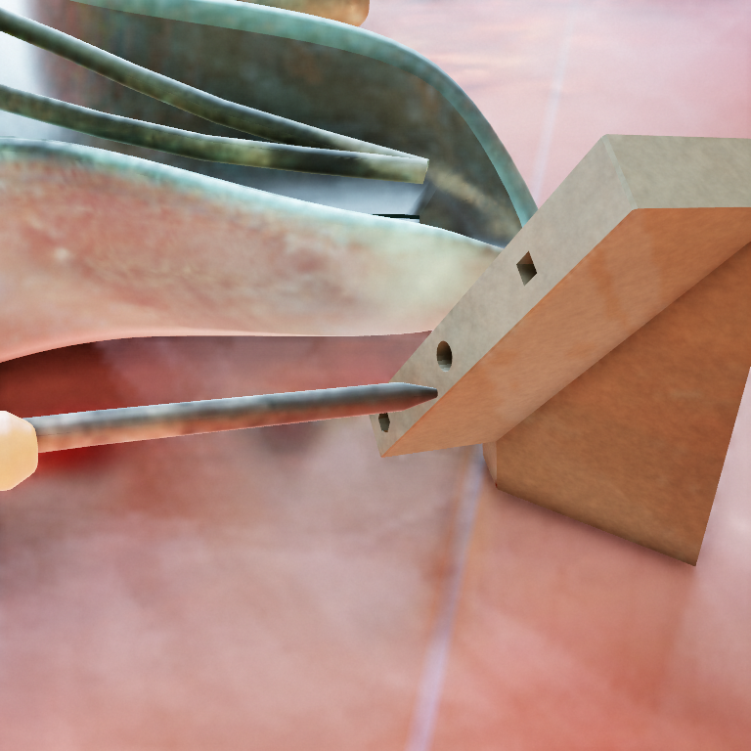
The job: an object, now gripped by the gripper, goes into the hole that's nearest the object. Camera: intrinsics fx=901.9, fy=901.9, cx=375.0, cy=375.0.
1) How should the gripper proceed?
Swing the object's rear end 3° away from the camera, pivoting on its leading end. Shift the object 7.1 mm up in the image and 2.8 mm away from the camera. Then slide it straight in.
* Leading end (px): (435, 393)
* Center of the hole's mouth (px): (444, 356)
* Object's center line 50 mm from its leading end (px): (187, 415)
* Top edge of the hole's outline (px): (442, 340)
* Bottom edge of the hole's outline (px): (445, 371)
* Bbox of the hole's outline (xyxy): [436, 340, 452, 371]
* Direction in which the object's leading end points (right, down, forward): [0.88, -0.07, 0.48]
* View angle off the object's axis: 58°
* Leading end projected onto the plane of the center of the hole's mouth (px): (454, 390)
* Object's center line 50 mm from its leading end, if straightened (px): (183, 421)
